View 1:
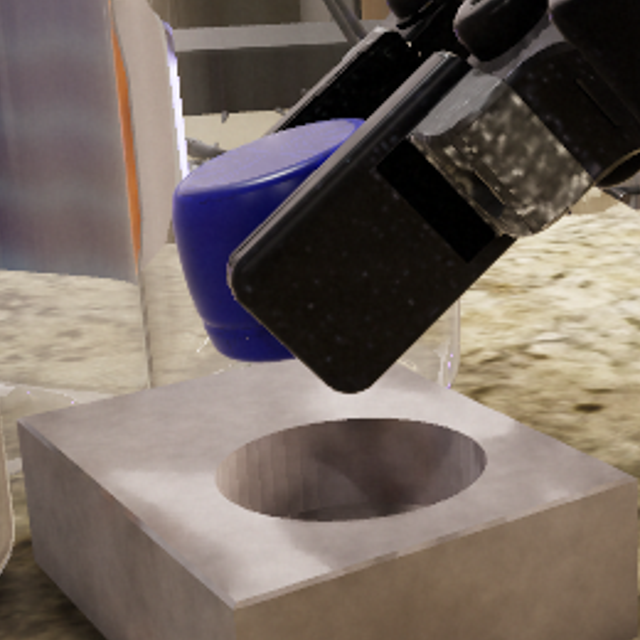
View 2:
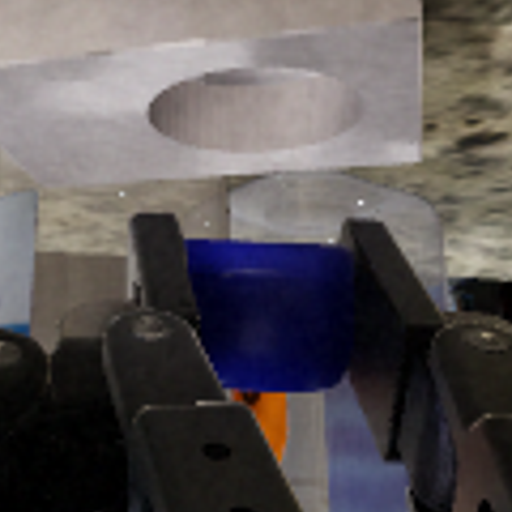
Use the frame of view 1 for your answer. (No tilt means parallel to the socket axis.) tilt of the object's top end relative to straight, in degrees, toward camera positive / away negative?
+3°
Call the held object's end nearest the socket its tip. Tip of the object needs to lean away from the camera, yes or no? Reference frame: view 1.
No
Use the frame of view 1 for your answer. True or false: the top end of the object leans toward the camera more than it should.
True
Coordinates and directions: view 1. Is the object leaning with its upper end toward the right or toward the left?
Its upper end is leaning toward the left.
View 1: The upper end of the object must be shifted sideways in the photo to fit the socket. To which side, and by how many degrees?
Right, 16°
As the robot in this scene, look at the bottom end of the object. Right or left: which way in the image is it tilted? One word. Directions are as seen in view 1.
right
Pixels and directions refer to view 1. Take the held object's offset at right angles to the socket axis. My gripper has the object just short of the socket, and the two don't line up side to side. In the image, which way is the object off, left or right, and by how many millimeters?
Left, 1.7 mm
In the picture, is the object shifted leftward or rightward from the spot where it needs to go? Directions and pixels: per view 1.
It's shifted leftward.
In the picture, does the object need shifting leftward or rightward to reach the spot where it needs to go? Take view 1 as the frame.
It needs shifting rightward.
